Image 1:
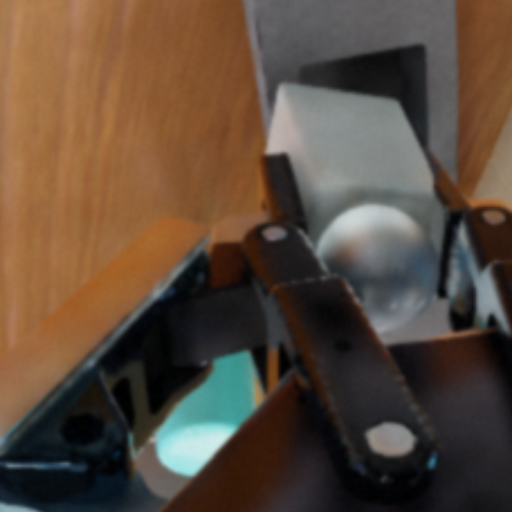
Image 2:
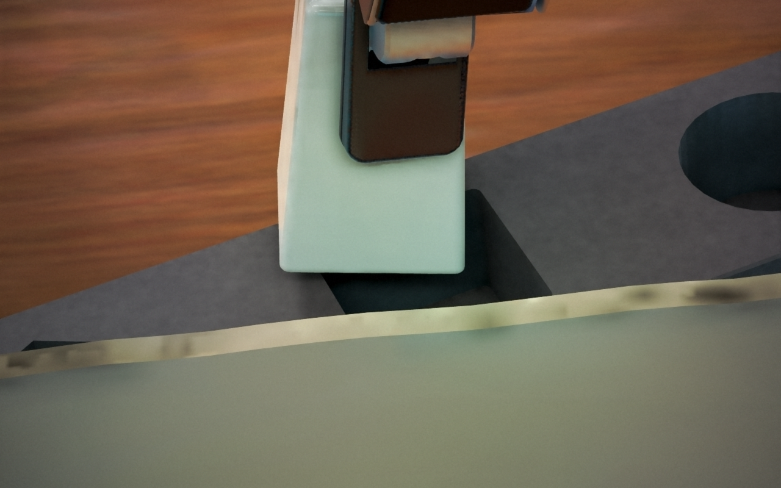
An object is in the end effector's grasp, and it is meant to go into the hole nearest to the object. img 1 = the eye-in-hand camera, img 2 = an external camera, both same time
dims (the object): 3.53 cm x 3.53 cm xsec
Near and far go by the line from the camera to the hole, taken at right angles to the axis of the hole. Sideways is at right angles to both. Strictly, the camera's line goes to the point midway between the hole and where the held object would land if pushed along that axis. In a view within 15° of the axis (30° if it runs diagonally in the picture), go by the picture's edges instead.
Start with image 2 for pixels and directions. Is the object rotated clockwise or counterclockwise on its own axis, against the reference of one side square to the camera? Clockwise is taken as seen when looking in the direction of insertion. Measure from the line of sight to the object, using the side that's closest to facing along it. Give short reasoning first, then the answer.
Across its leading end, its midline runs from (278, 221) to (458, 223)
Square to the camera, that would run from (278, 217) to (458, 227)
So it's rolled about 4° counterclockwise
Answer: counterclockwise
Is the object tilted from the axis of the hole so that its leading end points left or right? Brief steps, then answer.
Leading end at (368, 222)
10 mm back along its center line: (370, 180)
If it were straight, that would be at (362, 183)
The difference has a component of 8.3 px right
At about 5.18 px/mm, that's 8.3 / 5.18 = 1.6 mm
Its rear end leans asin(1.6 / 10) = 9° that way, so its leading end points left
Answer: left
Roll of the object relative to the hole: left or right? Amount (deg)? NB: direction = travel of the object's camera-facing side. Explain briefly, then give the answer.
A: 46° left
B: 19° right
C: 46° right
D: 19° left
Across its leading end, its midline runs from (278, 221) to (458, 223)
Matched to the hole, that would run from (283, 238) to (451, 206)
So it's rolled about 19° left
Answer: D
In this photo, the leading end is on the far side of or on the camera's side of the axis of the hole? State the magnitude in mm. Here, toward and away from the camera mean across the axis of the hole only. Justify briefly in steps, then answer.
Image 2: leading end at (368, 222), hole at (427, 271)
Image 1: leading end at (327, 147), hole at (367, 111)
Let g be the gap along the axis, d the offset away from image 2's camera, and s the offset to the right in image 2
s ≈ -10.1 mm
In image 2 it looks 11.0 mm out along the axis: 0.75 g + 0.66 d + 0.01 s = 11.0
In image 1 it looks 3.7 mm out along the axis: 0.55 g - 0.51 d - 0.66 s = 3.7
Solving: g = 5.0 mm, d = 11.2 mm
Answer: far side, 11.2 mm
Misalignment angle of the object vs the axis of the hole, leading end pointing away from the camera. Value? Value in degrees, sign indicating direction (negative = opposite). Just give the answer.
-5
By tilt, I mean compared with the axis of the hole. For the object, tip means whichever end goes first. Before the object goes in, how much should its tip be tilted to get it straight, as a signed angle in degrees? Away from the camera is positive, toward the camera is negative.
+5°
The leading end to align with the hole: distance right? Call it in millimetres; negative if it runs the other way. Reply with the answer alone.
10.1
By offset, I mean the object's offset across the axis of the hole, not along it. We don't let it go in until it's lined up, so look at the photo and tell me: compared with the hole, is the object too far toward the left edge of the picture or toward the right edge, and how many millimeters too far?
Toward the left edge, 10.1 mm
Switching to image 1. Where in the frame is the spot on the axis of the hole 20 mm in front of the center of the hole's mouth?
(386, 147)
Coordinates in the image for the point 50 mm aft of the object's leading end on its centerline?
(361, 231)
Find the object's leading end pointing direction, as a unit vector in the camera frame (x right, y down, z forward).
[0.01, -0.29, 0.96]
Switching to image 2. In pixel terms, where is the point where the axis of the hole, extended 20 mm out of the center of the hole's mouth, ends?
(417, 192)
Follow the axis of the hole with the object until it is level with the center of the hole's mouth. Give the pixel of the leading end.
(371, 241)
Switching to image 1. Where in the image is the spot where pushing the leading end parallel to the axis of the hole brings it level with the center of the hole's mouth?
(324, 138)
